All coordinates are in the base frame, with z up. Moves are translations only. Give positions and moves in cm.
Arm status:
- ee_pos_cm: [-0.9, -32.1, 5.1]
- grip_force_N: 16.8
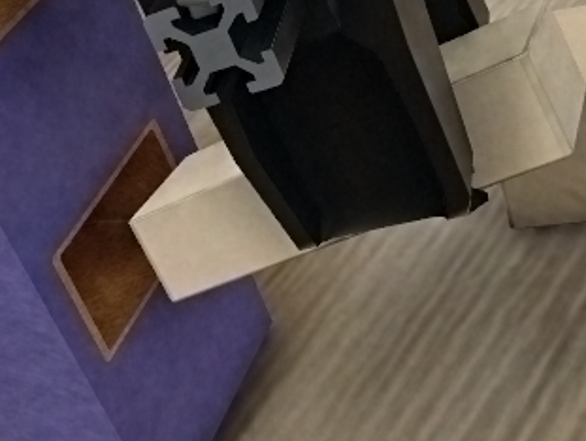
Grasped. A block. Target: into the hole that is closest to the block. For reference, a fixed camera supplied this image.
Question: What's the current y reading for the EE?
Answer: -32.1 cm
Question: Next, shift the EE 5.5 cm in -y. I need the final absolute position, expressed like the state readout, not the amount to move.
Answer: [-0.9, -37.6, 5.1]
